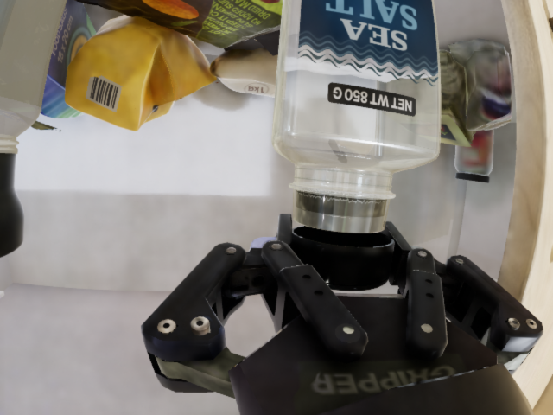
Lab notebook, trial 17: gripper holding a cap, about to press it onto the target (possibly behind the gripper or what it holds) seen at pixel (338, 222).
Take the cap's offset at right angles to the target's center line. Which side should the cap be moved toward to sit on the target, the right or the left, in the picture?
left
